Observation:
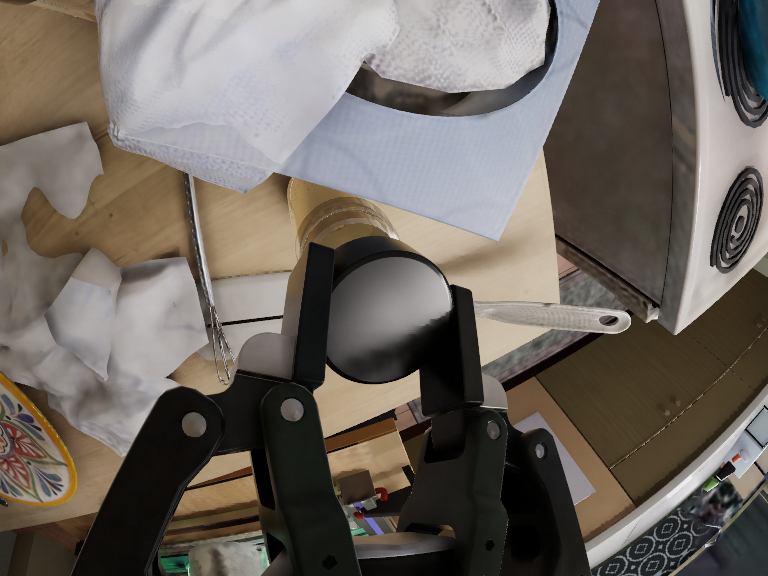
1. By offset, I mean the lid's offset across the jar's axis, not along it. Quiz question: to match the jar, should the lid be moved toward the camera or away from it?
Toward it

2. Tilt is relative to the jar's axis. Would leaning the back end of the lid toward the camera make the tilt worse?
Yes

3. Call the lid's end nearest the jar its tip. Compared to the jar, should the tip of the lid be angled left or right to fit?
Right.
